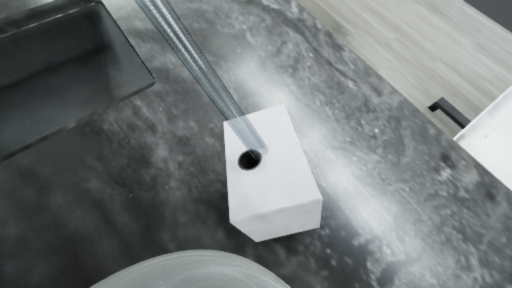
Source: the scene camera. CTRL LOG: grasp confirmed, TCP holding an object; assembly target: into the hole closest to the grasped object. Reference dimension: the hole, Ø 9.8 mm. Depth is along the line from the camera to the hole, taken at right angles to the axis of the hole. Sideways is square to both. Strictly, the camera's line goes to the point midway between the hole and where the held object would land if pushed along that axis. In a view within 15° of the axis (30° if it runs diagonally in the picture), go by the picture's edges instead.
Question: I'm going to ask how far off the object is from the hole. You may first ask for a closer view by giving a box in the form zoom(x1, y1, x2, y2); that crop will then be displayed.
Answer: zoom(220, 90, 320, 190)
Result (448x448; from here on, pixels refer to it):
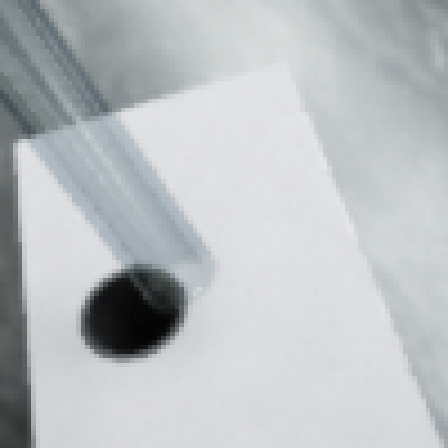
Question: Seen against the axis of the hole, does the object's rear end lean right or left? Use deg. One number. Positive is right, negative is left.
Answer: -10
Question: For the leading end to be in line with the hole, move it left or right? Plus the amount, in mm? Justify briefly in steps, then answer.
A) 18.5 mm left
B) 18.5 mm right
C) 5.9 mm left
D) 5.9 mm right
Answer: Leading end at (184,283), hole at (132,311)
Gap along the axis ≈ 3.8 mm
Pushed straight in, it lands at (192,304)
Its miss has a component of 57.8 px right
Scale that way ≈ 9.82 px/mm
Offset = 57.8 / 9.82 = 5.9 mm
Answer: C
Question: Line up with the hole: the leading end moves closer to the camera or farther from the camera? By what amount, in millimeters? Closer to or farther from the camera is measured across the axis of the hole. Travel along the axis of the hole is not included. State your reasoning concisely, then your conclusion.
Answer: Leading end at (184,283), hole at (132,311)
Gap along the axis ≈ 3.8 mm
Pushed straight in, it lands at (192,304)
Its miss has a component of 18.4 px closer to the camera
Scale that way ≈ 8.02 px/mm
Offset = 18.4 / 8.02 = 2.3 mm
Answer: 2.3 mm farther
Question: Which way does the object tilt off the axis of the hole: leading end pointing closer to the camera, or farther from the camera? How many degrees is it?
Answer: 21° closer
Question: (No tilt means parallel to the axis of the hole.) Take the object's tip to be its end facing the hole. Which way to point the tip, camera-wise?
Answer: Away from the camera.
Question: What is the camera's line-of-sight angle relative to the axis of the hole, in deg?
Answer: 36
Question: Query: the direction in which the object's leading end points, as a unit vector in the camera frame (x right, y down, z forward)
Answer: [0.50, 0.71, 0.49]
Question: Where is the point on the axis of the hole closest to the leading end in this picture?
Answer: (122,291)
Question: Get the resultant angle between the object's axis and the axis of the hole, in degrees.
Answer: 23
